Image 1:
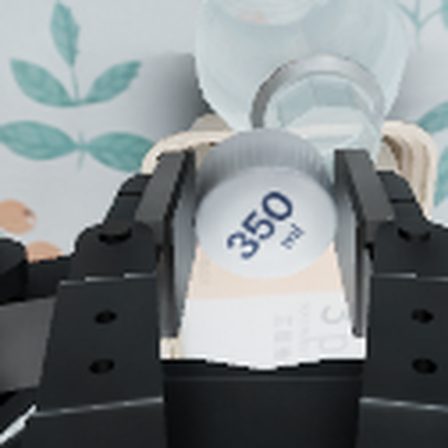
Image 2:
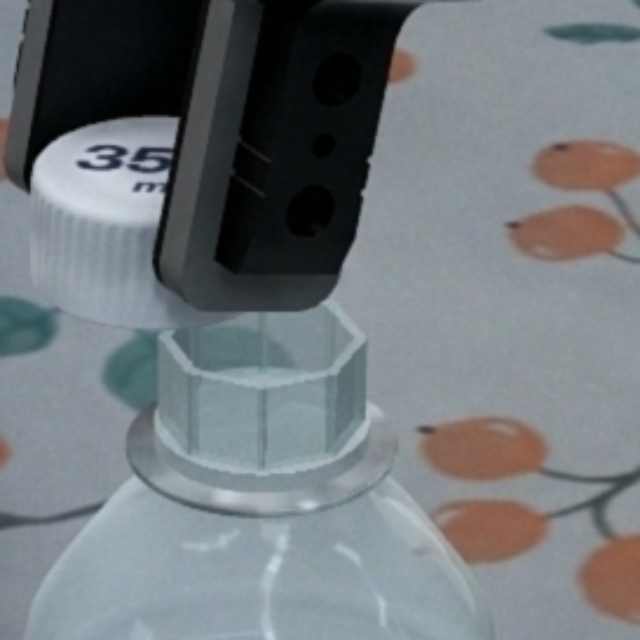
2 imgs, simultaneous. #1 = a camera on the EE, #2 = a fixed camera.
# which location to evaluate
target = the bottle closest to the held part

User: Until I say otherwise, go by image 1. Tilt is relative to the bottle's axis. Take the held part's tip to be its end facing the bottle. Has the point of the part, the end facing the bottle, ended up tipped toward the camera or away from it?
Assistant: Away from it

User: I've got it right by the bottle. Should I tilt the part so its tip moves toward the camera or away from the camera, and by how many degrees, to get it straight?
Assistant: Tip toward the camera, 1.6°

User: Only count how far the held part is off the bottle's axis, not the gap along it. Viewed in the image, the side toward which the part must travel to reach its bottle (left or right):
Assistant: Right

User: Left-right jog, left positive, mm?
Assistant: -16 mm

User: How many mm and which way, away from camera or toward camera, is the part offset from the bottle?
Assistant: 3 mm away from the camera.
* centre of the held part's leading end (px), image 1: [262, 184]
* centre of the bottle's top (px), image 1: [328, 151]
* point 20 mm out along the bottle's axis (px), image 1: [344, 209]
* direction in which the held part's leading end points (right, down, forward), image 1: [-0.04, -0.48, 0.88]
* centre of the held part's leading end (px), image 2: [156, 275]
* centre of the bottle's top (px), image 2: [262, 337]
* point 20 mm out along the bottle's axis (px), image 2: [263, 187]
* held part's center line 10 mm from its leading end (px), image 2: [156, 199]
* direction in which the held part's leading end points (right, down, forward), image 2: [-0.04, 0.89, 0.45]
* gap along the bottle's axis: 3 mm
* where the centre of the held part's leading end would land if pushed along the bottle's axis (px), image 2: [156, 297]
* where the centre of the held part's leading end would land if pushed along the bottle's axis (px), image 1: [261, 176]

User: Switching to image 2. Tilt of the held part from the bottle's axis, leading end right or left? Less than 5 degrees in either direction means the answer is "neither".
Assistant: neither
